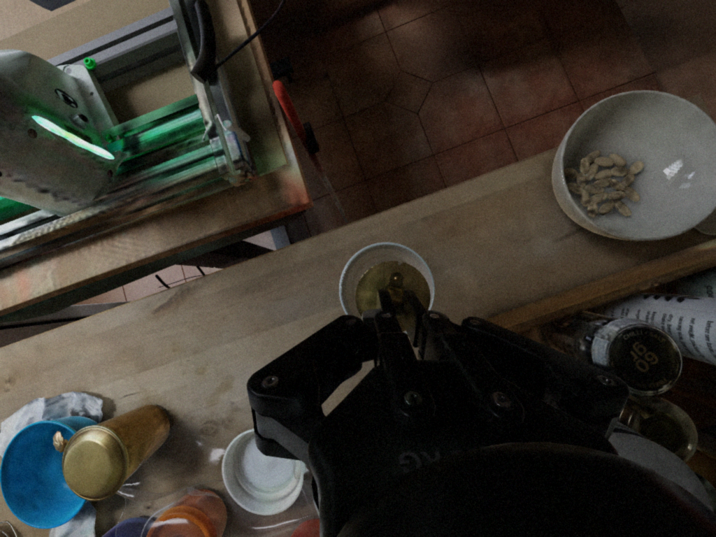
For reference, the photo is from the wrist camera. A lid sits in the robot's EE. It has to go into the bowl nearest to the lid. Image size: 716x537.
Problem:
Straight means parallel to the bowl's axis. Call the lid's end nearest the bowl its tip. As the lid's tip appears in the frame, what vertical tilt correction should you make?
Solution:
Tip tilted down
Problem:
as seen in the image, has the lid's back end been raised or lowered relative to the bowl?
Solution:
it's been lowered.
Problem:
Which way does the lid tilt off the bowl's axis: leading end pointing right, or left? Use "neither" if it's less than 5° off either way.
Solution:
neither
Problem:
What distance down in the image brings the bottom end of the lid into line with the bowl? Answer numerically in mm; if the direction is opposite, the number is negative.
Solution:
-5.1
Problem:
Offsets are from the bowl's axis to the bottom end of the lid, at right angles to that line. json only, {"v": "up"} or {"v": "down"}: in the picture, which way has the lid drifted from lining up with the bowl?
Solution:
{"v": "down"}
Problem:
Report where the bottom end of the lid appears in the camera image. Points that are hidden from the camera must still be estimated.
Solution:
(392, 297)
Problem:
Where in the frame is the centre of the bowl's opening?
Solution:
(386, 289)
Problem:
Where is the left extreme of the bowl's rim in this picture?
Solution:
(341, 289)
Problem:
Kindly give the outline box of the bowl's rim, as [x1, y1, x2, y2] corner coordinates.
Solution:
[342, 245, 432, 335]
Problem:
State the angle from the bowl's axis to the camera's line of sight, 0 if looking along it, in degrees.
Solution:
2°
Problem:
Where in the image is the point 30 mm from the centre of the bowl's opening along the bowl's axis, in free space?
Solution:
(387, 291)
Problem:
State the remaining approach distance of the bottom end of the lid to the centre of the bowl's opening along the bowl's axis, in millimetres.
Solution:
Hard to tell when looking along the axis: roughly 24 to 48 mm. A side view would settle it.
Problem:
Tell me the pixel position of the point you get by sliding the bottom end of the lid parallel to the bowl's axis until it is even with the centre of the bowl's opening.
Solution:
(390, 295)
